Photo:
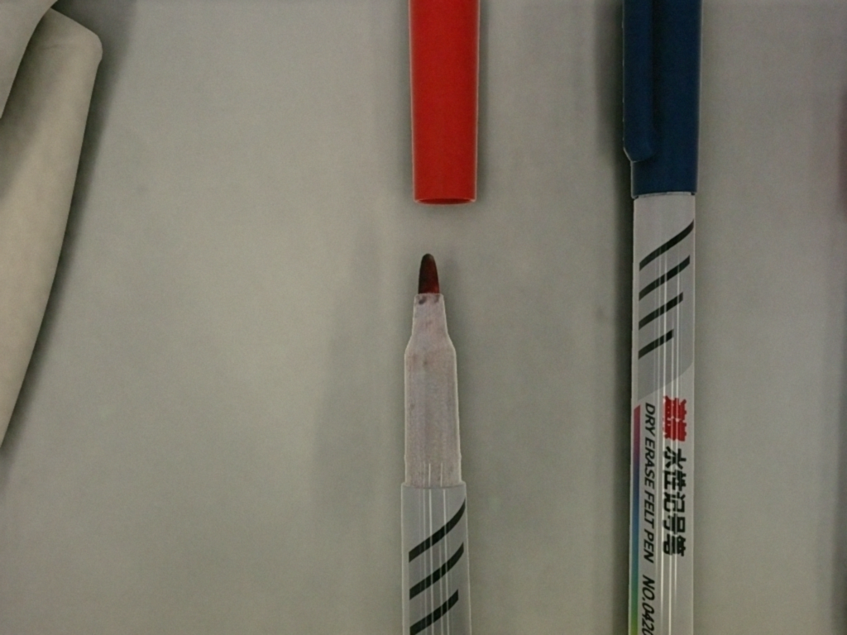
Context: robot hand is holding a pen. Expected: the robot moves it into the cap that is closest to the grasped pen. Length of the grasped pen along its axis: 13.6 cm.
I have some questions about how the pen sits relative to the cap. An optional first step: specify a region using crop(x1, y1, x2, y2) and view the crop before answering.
crop(290, 160, 600, 470)
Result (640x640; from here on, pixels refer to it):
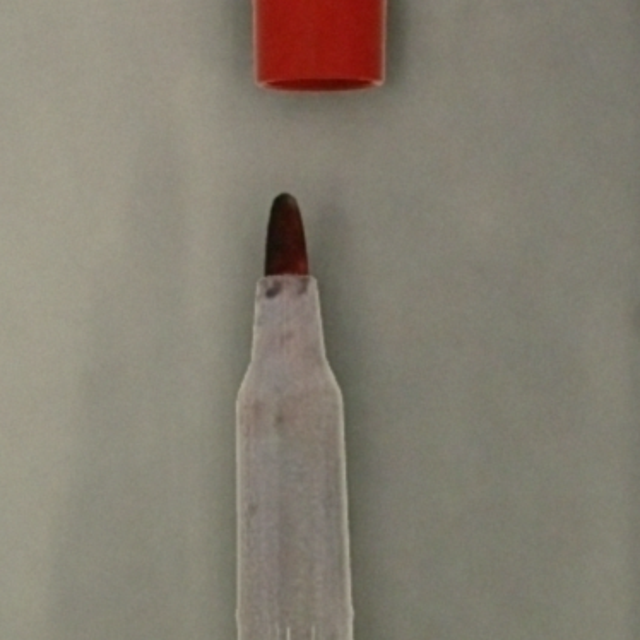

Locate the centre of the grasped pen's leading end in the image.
(284, 193)

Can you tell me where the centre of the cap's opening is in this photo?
(319, 84)

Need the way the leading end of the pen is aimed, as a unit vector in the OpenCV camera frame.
[-0.02, -0.99, 0.13]

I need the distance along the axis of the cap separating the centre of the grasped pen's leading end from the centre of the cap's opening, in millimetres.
9.3

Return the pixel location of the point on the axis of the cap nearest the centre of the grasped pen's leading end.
(320, 195)

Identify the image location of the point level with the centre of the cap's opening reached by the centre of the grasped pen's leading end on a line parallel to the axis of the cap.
(283, 73)

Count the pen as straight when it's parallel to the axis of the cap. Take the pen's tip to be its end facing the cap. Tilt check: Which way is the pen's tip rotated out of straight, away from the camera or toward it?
The tip is rotated 12° away from the camera.

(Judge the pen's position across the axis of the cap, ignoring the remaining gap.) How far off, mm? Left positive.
2.9 mm

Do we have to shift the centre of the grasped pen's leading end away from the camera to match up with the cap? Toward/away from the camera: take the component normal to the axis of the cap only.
Yes

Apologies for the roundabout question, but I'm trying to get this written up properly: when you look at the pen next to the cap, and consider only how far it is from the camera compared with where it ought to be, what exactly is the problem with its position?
It's too close to the camera

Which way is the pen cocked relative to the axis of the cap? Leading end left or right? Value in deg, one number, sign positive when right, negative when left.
-1

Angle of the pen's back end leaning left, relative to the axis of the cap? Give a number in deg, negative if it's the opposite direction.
-1
